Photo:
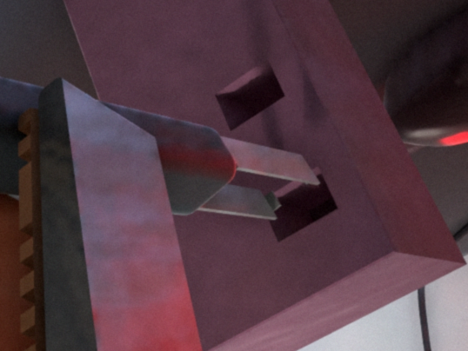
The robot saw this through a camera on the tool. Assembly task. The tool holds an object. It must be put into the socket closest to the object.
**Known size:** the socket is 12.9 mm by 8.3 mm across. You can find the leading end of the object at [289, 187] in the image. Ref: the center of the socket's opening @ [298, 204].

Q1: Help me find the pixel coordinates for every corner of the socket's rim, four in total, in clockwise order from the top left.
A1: [260, 200], [318, 165], [338, 208], [278, 242]
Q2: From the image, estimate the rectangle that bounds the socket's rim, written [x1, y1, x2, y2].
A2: [260, 165, 338, 242]
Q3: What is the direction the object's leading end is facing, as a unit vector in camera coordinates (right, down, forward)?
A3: [0.63, 0.20, 0.75]
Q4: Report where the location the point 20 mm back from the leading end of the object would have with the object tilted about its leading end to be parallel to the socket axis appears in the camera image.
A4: [226, 172]
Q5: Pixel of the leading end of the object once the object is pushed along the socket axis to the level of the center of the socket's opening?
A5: [301, 190]
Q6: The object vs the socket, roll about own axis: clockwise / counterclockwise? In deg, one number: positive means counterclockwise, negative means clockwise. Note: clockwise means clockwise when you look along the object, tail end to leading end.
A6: 8.1
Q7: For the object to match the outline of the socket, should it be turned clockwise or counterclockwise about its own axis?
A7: clockwise
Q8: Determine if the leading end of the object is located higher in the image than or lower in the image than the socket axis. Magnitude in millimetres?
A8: 3 mm higher
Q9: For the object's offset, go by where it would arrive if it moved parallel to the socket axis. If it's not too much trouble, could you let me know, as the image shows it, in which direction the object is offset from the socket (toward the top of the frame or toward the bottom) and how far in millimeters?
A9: Toward the top of the frame, 3 mm
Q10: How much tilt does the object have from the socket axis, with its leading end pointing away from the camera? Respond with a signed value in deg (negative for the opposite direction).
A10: 0.8
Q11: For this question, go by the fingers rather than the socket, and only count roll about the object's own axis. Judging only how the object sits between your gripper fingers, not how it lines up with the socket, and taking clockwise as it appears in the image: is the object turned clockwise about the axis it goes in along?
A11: No
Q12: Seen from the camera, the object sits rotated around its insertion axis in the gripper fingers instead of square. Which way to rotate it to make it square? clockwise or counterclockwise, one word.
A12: clockwise
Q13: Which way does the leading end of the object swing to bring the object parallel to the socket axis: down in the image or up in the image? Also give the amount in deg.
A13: 1.6° down
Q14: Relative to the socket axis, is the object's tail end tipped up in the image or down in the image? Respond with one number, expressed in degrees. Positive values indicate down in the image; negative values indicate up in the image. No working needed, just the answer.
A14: 1.6
